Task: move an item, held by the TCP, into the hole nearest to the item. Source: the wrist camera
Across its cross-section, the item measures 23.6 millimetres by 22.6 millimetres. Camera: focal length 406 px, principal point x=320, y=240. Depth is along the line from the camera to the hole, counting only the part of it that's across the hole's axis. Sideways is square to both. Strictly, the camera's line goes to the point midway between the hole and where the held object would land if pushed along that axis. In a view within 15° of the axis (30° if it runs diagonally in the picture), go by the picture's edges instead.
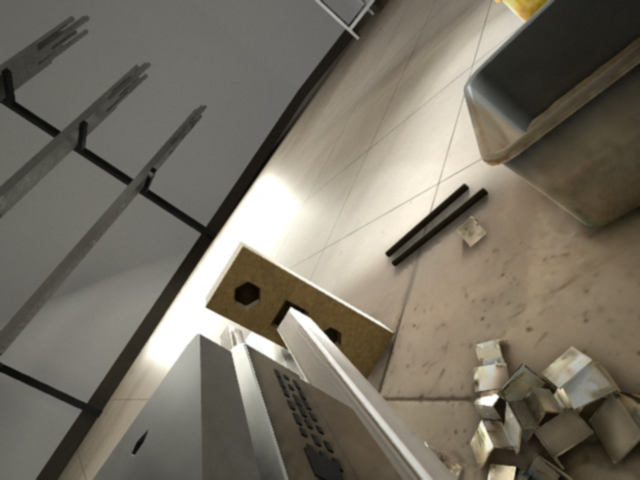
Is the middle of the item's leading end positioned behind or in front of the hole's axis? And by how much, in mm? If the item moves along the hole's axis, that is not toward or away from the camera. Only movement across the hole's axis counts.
5.8 mm in front

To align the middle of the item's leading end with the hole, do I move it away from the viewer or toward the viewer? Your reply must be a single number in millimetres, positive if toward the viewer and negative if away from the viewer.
-5.8

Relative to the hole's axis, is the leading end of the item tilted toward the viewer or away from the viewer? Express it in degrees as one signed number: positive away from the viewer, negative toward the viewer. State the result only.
+1

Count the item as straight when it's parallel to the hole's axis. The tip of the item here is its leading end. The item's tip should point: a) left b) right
b
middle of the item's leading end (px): x=294, y=324
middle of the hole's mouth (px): x=290, y=318
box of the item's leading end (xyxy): [276, 306, 311, 341]
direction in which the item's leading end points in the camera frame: [-0.27, -0.09, 0.96]

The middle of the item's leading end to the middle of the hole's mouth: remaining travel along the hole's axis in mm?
Hard to tell from this far: probably 19 to 60 mm. A closer look would settle it.
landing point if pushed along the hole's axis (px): x=287, y=313
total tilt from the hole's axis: 2°
